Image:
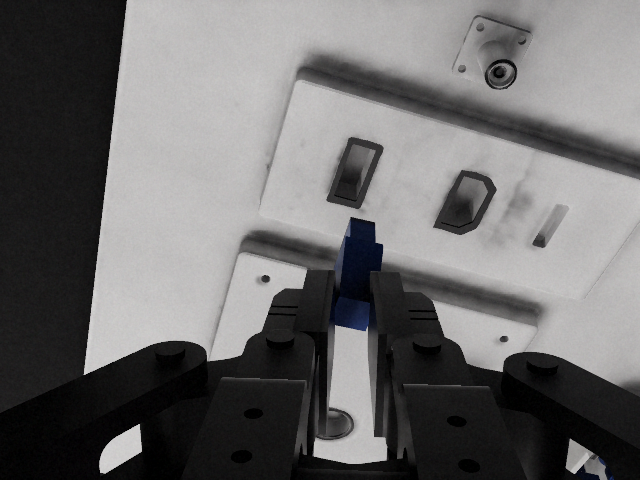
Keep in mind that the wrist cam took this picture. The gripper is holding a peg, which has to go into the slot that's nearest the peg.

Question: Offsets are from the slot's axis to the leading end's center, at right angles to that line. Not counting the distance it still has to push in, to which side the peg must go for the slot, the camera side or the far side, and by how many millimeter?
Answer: To the camera side, 3 mm.
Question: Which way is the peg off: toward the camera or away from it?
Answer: Away from the camera, 3 mm.
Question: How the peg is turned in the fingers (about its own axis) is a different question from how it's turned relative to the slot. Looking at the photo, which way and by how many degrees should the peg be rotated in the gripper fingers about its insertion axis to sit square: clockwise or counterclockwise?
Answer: counterclockwise, 14°
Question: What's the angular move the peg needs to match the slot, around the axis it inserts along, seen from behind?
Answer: 3 degrees clockwise
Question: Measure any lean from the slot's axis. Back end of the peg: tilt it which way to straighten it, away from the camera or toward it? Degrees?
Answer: Toward the camera, 3°
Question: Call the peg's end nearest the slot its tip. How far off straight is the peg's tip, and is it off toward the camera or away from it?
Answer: 3°, toward the camera
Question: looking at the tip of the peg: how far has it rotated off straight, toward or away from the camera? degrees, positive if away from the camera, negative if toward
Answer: -3°
